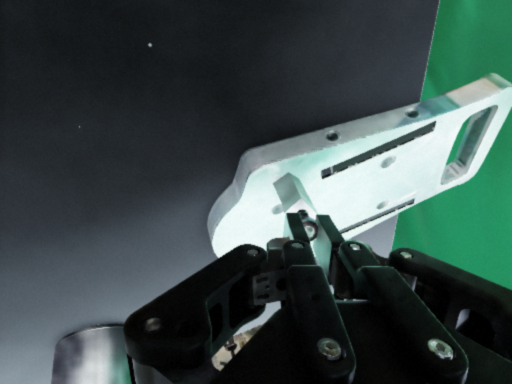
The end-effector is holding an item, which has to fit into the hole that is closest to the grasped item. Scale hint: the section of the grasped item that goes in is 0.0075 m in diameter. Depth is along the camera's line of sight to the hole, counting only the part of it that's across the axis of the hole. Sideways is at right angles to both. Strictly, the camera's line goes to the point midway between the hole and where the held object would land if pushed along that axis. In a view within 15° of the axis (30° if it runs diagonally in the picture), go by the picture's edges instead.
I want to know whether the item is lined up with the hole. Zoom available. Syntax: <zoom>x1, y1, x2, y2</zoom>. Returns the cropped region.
<zoom>240, 160, 340, 260</zoom>
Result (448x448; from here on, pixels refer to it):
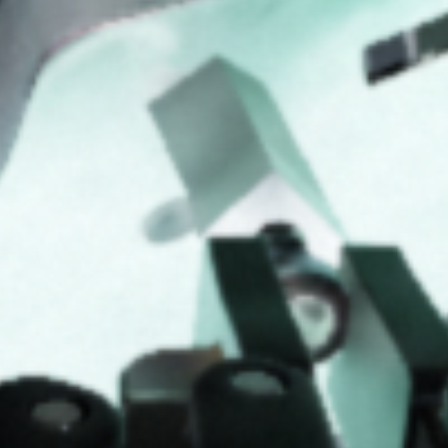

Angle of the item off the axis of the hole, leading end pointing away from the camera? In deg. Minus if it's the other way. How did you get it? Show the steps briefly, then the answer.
If it were straight, the item would be seen about 22° from end-on
It's seen about 21° from end-on
Its tail end leans 22 - 21 = 1° toward the camera, so its leading end points away from the camera
Final answer: 1

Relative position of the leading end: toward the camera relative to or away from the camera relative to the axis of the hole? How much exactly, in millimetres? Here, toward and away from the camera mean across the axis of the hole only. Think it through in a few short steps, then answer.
Leading end at [280, 255], hole at [279, 248]
Gap along the axis ≈ 14.7 mm
Pushed straight in, it lands at [266, 220]
Its miss has a component of 30.6 px toward the camera
Scale that way ≈ 6.46 px/mm
Offset = 30.6 / 6.46 = 4.7 mm
Final answer: Toward, 4.7 mm
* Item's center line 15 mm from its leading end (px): [296, 295]
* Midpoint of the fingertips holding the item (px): [290, 312]
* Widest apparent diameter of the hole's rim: 58 px
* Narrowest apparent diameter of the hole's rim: 53 px
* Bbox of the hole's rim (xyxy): [251, 221, 308, 274]
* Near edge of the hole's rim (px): [269, 223]
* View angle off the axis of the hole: 21°
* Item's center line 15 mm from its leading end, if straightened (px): [296, 296]
